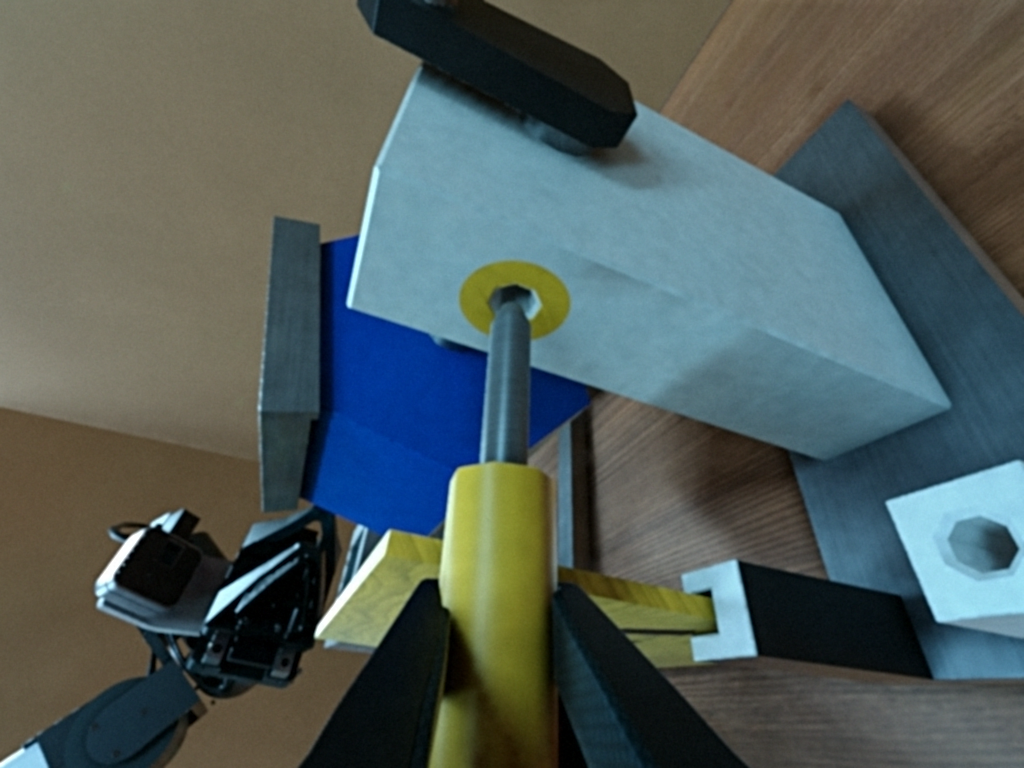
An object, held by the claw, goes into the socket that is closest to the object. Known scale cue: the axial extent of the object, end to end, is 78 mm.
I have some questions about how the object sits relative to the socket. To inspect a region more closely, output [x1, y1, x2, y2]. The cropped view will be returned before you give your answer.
[370, 180, 640, 450]
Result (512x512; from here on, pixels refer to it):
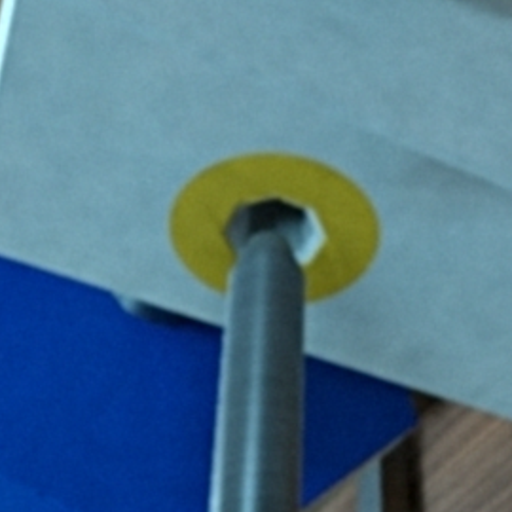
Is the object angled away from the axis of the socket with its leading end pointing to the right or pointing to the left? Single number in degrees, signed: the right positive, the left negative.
-1
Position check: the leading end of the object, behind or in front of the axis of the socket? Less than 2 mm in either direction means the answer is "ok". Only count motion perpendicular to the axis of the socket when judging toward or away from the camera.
In front
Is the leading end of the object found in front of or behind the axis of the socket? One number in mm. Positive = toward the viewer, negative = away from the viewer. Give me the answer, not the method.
9.3
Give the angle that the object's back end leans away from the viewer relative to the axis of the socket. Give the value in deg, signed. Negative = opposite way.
5
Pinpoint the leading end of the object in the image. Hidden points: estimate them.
[269, 242]
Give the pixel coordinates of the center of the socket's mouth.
[273, 236]
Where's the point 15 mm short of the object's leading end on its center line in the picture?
[263, 360]
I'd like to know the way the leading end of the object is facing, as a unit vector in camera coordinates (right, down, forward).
[0.04, -0.86, 0.51]
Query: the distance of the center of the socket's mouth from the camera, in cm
10.9 cm
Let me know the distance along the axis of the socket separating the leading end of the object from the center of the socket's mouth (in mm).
10.3 mm
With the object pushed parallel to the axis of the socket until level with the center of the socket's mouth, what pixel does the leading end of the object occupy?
[275, 177]
